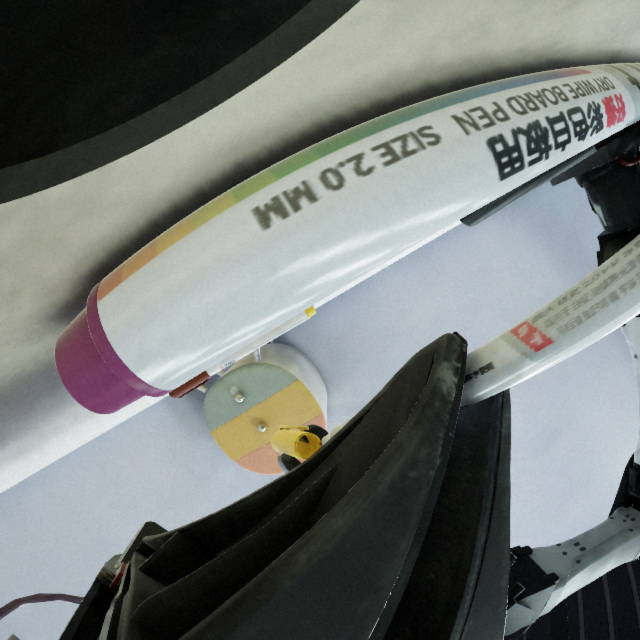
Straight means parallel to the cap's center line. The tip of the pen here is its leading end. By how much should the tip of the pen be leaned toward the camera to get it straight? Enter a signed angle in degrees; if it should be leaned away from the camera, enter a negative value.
-7°
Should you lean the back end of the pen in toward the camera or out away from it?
toward
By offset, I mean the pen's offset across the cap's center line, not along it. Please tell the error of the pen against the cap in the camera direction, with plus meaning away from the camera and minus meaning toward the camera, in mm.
+2.3 mm
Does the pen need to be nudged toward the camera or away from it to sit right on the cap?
Toward it
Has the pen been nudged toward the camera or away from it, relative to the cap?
Away from it
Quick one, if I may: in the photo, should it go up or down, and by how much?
Down, 1.6 mm
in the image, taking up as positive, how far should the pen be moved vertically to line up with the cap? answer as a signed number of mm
-1.6 mm
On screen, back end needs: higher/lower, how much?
Lower, 15°
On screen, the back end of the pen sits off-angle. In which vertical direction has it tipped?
Up
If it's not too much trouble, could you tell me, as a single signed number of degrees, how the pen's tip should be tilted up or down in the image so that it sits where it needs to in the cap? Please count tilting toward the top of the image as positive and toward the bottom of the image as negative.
+15°
